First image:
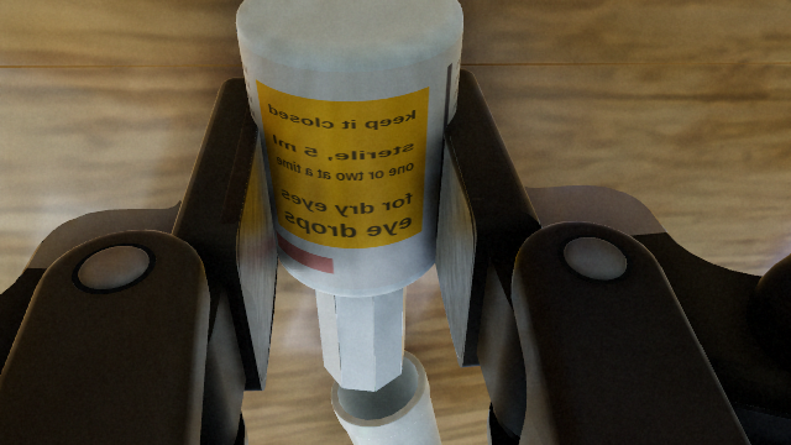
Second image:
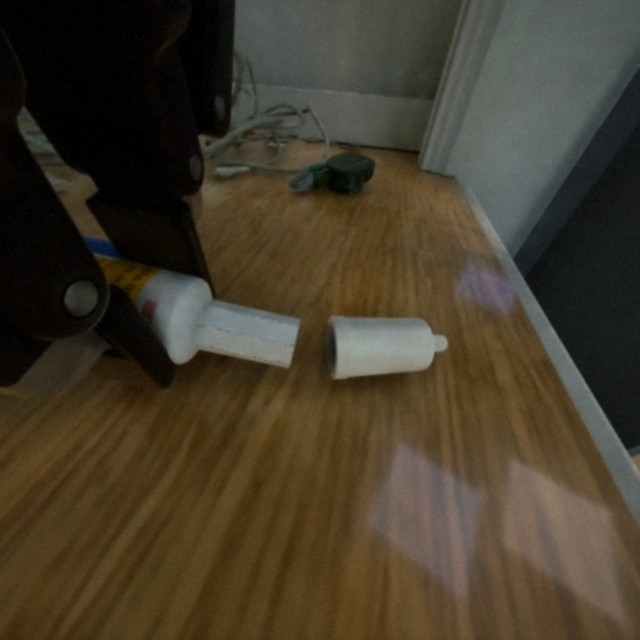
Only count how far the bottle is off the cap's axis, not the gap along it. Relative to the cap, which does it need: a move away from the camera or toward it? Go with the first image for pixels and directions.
away
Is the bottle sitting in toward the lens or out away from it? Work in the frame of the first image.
in
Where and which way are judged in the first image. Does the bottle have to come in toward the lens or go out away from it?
out
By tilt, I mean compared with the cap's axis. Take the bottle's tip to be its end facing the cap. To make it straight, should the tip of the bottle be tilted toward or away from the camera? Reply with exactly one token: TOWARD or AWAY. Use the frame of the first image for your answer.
TOWARD
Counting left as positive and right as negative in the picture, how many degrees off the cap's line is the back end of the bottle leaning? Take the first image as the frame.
-11.0°
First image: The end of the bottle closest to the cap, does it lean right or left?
It leans left.
